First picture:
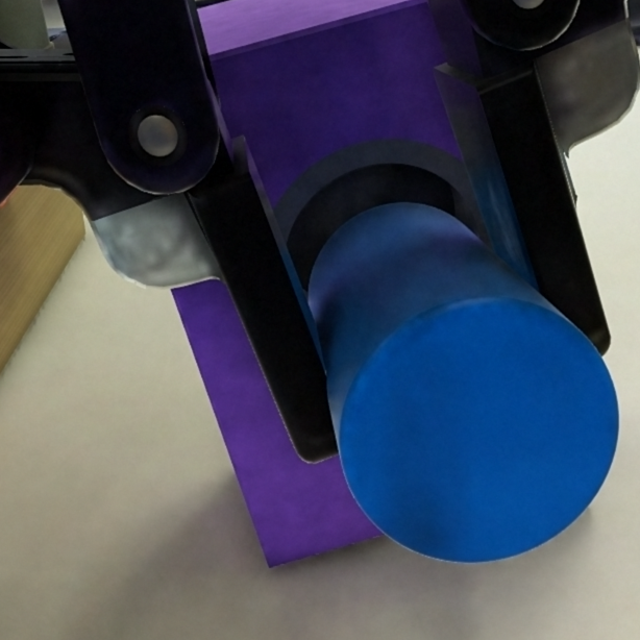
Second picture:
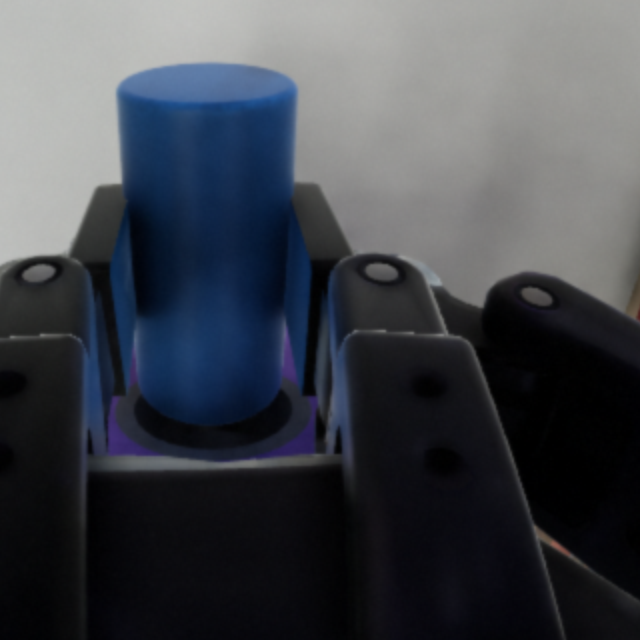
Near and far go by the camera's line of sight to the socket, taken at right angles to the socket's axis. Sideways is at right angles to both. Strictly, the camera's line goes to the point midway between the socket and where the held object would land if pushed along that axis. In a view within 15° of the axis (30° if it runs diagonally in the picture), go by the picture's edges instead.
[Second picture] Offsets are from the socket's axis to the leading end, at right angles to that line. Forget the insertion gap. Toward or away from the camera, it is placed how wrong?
Too far away from the camera
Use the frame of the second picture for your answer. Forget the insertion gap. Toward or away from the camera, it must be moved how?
Toward the camera
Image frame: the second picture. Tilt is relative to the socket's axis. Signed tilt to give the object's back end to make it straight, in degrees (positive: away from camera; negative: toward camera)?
+12°
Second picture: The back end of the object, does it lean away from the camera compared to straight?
No
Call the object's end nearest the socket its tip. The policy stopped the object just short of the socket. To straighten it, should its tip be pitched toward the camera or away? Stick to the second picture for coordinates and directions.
Its tip should be pitched toward the camera.
